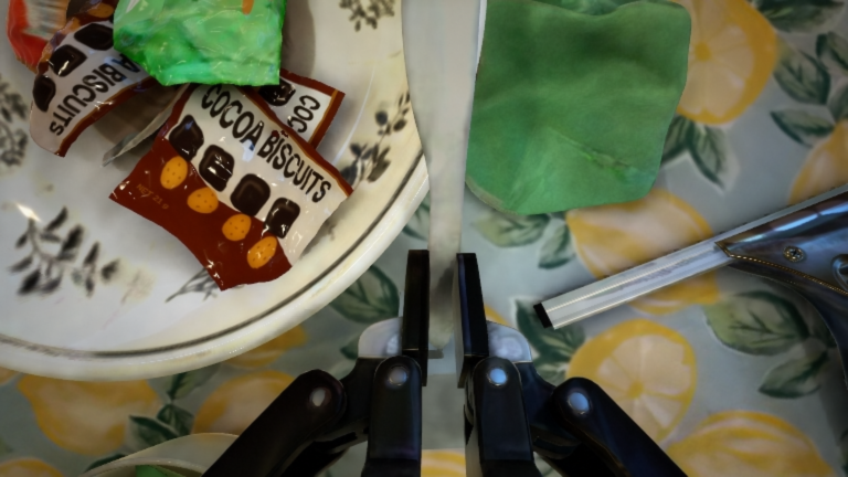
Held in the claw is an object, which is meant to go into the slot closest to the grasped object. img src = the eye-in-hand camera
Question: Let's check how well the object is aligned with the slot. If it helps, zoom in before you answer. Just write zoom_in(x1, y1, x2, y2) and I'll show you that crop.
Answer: zoom_in(390, 270, 510, 390)
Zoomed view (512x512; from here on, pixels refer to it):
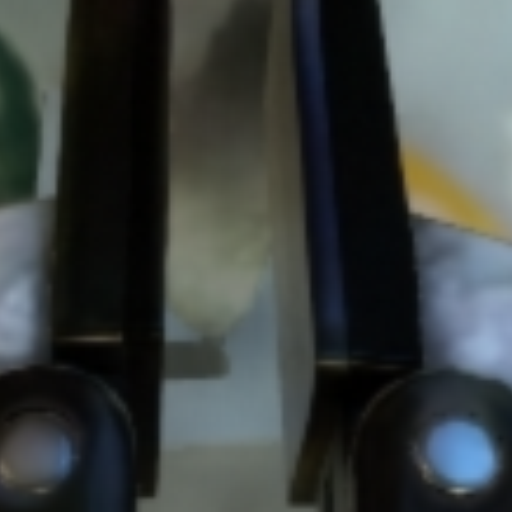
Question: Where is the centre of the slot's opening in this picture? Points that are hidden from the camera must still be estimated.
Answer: (152, 361)
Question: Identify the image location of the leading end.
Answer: (213, 332)
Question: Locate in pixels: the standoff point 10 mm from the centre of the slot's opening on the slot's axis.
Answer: (143, 288)
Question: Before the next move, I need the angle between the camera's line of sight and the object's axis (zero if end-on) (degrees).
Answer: 32.4
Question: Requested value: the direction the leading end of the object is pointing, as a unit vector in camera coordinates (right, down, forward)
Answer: [0.02, 0.74, 0.67]
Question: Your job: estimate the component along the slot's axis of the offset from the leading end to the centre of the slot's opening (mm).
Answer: 0.3
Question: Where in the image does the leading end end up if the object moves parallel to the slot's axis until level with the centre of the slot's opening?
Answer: (213, 334)
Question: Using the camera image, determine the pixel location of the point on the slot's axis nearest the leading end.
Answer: (152, 359)
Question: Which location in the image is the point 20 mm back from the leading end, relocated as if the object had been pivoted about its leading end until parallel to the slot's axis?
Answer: (199, 182)
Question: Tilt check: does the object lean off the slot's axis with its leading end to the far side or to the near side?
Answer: far side
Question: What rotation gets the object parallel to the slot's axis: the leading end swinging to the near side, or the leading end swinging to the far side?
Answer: near side
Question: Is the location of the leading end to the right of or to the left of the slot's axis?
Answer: right
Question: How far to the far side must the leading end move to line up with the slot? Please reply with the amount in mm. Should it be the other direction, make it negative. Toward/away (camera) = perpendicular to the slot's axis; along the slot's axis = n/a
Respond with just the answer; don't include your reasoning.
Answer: -2.6
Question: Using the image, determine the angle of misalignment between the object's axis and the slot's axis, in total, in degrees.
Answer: 10.7
